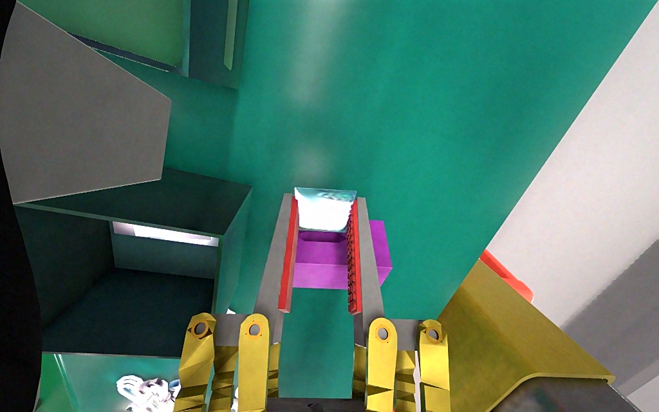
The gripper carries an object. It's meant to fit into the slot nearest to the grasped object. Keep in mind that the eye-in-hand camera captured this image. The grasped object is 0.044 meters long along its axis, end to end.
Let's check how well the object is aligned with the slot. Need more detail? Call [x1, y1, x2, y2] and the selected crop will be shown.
[280, 150, 380, 250]
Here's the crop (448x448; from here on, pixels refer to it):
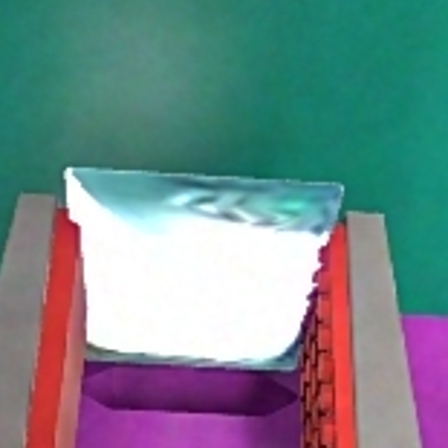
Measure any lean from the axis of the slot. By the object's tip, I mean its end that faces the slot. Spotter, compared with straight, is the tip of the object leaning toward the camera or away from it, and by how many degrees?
Away from the camera, 6°
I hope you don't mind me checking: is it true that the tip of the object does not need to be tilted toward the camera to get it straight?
No
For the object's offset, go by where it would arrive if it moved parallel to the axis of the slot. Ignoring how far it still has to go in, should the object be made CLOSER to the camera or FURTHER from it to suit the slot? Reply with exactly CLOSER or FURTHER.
CLOSER
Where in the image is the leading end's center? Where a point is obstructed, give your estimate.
(190, 363)
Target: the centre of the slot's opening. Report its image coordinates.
(187, 391)
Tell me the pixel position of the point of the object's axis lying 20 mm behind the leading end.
(196, 292)
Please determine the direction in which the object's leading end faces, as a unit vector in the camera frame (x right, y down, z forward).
[-0.07, 0.58, 0.81]
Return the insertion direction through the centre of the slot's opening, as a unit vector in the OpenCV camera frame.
[-0.07, 0.66, 0.75]
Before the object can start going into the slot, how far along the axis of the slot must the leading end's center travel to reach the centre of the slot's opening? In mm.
2 mm
